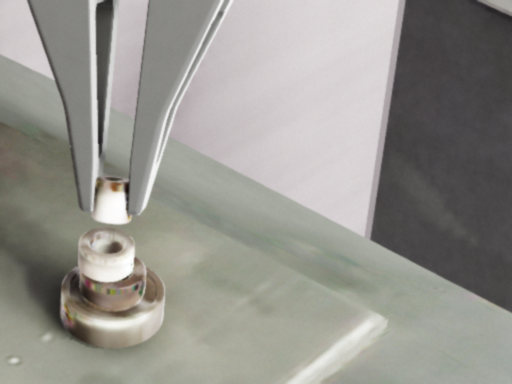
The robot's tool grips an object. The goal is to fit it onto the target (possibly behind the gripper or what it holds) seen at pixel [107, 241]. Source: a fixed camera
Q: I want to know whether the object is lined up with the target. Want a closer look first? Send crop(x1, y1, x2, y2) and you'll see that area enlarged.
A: crop(50, 180, 190, 320)
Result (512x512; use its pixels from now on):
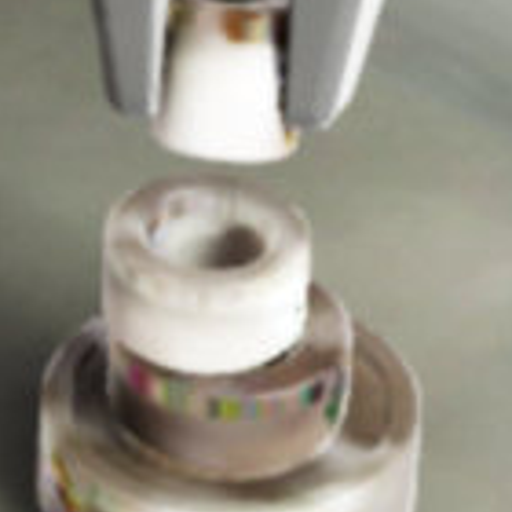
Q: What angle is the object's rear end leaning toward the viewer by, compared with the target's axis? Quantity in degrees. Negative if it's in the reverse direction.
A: -25
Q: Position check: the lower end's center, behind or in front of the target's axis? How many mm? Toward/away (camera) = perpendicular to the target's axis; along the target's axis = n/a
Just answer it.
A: 4.7 mm behind
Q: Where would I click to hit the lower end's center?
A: x=222, y=149
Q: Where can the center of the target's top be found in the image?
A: x=208, y=225
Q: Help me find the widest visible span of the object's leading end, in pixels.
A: 145
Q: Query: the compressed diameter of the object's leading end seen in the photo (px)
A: 27
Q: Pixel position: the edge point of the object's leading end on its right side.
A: x=295, y=156
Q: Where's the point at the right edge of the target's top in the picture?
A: x=311, y=230
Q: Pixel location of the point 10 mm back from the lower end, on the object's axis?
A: x=235, y=23
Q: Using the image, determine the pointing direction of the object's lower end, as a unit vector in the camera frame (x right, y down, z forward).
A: [-0.11, 0.98, 0.16]
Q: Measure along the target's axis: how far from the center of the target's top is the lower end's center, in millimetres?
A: 4.0 mm
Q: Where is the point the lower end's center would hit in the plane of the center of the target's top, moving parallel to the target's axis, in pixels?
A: x=220, y=190
